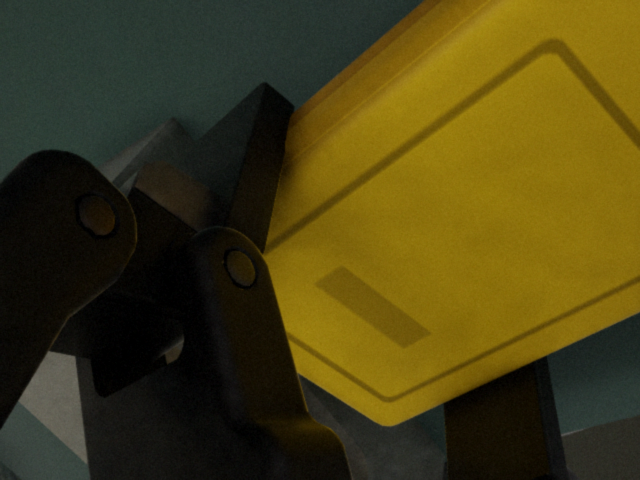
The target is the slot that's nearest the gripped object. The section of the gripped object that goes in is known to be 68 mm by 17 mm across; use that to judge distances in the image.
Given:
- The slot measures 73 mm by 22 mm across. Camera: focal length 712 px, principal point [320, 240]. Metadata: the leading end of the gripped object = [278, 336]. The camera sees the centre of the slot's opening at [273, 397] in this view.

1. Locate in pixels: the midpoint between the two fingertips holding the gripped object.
[382, 223]
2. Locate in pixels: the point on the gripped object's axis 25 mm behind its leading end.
[364, 283]
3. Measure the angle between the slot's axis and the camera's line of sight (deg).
53.4
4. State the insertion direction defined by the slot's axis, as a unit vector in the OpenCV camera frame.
[-0.79, 0.38, 0.48]
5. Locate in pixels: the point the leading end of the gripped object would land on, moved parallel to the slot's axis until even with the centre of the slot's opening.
[243, 350]
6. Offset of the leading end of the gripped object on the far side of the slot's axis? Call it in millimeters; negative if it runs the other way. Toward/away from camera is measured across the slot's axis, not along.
-4.5
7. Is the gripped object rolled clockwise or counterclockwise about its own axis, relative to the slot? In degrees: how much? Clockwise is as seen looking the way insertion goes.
12.0° counterclockwise
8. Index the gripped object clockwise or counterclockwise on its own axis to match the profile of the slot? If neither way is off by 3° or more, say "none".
clockwise
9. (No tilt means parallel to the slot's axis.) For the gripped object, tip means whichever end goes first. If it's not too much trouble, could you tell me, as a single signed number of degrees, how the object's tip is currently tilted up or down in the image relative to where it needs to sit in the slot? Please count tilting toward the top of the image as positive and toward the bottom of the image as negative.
-7.1°
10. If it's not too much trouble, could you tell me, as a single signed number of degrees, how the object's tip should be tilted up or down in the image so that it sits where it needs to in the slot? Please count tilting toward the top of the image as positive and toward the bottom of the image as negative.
+7.1°
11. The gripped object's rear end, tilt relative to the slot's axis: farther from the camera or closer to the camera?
closer
